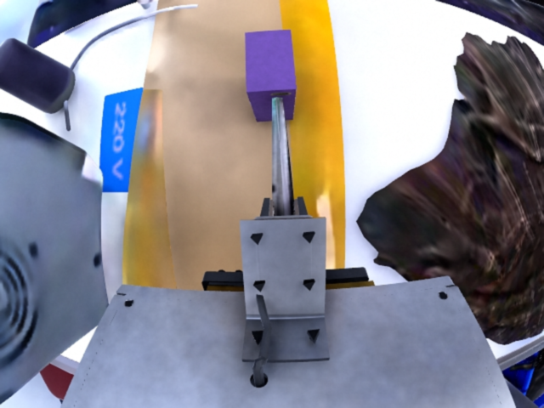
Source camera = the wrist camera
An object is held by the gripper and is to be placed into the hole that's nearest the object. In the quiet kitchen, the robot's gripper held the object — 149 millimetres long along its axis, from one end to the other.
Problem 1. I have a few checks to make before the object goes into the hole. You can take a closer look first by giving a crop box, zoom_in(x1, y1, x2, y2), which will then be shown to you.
zoom_in(230, 70, 330, 170)
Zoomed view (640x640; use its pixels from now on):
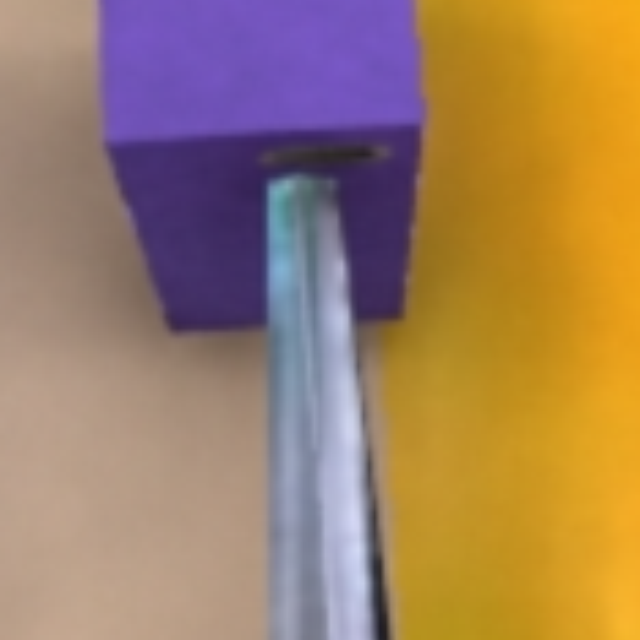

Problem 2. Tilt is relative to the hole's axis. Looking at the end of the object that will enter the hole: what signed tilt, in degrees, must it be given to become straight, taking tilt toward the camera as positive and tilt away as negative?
-5°

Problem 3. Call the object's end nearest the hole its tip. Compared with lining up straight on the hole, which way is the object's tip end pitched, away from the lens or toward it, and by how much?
Toward the lens, 5°

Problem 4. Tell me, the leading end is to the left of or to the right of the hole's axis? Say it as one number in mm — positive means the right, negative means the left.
-2.7

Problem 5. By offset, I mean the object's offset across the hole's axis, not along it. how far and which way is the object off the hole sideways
2.7 mm left

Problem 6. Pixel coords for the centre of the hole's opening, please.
(324, 155)

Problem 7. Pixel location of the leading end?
(302, 175)

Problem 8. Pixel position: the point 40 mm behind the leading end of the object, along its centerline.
(322, 522)

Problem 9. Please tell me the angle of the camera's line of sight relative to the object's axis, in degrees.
72 degrees

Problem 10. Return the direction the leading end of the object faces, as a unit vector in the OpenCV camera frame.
[-0.05, -0.99, -0.09]

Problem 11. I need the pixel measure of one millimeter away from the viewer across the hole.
3.4

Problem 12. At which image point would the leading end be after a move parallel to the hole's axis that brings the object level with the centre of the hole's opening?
(301, 157)
